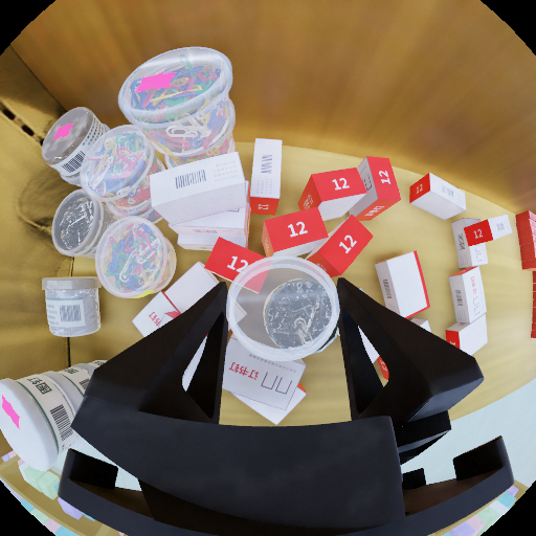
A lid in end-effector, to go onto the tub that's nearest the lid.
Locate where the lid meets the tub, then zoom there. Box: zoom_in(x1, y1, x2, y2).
zoom_in(160, 210, 360, 410)
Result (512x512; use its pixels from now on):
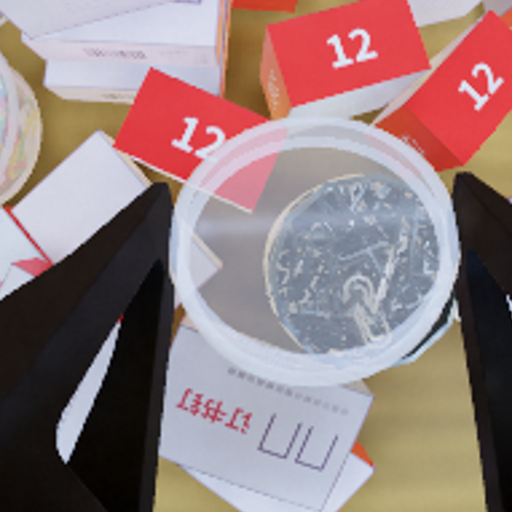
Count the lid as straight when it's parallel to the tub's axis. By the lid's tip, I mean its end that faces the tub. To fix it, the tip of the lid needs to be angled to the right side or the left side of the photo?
It needs to be angled to the left side.
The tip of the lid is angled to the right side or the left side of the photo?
It is angled to the right side.
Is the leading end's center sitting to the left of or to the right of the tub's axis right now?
left
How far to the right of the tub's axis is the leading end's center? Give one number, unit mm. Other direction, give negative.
-17.0
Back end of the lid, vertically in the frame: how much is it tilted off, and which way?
29°, up
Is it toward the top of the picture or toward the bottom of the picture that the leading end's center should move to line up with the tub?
down
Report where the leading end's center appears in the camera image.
(313,249)
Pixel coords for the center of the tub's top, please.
(371,274)
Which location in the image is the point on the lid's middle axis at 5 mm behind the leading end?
(313,237)
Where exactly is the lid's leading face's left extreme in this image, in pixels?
(175,255)
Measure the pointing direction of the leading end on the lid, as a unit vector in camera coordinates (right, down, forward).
[0.06, 0.59, 0.81]
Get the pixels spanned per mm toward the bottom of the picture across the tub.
4.1
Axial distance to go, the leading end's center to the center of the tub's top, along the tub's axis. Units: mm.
Can't tell exactly when looking along the axis: probably 13 to 29 mm. A side view would settle it.
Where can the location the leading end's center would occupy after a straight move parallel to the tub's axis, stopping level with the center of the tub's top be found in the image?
(301,243)
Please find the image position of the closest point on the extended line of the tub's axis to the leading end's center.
(397,285)
